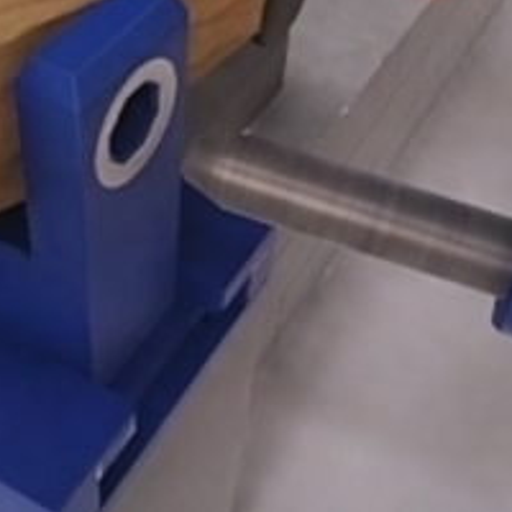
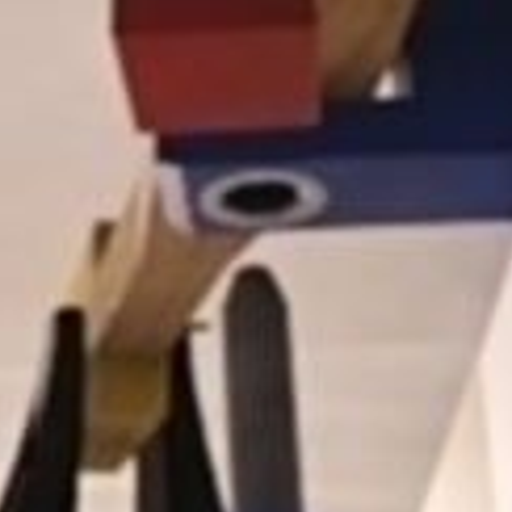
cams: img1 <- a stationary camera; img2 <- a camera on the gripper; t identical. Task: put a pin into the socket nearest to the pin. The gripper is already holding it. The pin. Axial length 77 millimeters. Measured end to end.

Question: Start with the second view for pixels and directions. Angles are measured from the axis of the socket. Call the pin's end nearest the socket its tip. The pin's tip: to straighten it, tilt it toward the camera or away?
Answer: Toward, by 11°.
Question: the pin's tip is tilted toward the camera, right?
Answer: no
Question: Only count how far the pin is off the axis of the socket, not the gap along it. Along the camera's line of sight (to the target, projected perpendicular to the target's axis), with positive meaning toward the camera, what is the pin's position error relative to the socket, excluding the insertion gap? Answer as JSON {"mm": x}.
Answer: {"mm": -2.6}
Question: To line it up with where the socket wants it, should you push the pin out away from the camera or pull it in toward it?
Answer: Pull in
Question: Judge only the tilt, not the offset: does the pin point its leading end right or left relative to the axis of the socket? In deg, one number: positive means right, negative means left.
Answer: 0
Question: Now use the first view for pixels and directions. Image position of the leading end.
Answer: (189, 156)
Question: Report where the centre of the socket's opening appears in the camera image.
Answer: (137, 123)
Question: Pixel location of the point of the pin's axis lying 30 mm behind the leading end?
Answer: (472, 247)
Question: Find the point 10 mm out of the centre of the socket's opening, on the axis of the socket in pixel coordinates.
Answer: (217, 161)
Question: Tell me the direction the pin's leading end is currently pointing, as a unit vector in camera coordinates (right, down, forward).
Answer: [-0.95, -0.30, 0.09]
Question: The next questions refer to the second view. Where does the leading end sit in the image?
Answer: (252, 272)
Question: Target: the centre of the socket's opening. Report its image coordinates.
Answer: (262, 199)
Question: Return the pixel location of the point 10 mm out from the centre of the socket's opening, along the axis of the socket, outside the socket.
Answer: (267, 278)
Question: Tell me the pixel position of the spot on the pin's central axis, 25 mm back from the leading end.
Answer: (264, 469)
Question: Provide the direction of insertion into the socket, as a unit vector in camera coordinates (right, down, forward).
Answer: [-0.04, -0.94, 0.33]
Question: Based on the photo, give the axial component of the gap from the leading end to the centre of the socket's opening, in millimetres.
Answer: 8.0 mm
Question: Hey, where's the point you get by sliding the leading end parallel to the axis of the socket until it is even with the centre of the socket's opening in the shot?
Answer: (249, 209)
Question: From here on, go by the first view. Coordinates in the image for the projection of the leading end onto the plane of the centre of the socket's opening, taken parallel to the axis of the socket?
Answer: (123, 124)
